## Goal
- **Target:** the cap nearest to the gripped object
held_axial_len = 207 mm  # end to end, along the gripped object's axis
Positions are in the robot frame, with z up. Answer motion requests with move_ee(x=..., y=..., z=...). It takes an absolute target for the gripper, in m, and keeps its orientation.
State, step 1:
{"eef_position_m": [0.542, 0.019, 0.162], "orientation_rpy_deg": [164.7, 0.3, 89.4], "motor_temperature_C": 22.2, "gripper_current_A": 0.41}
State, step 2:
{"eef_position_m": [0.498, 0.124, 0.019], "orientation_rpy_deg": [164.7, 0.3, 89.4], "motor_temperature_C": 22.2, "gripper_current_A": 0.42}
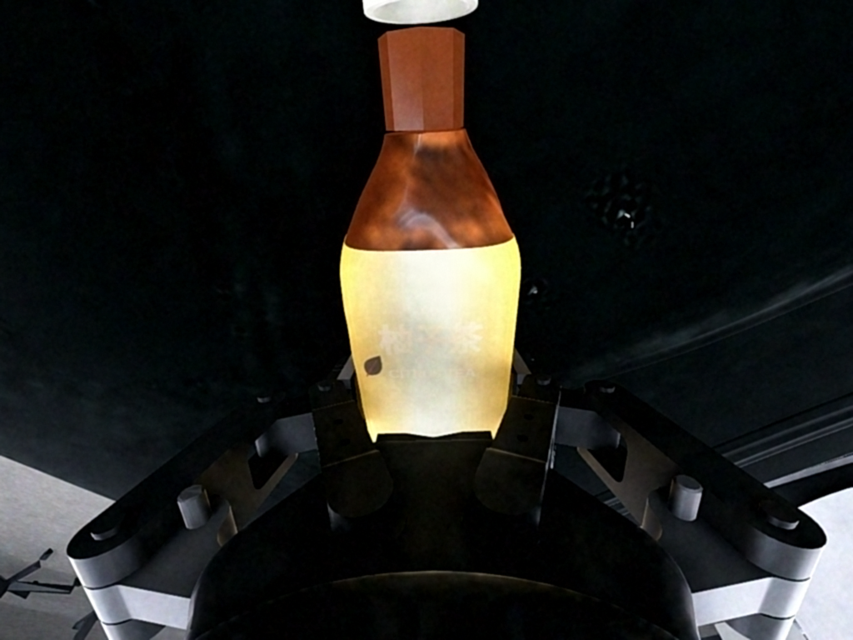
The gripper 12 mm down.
move_ee(x=0.498, y=0.124, z=0.007)

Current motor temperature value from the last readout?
22.2 C

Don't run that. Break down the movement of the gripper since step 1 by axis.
[-0.044, 0.105, -0.143]
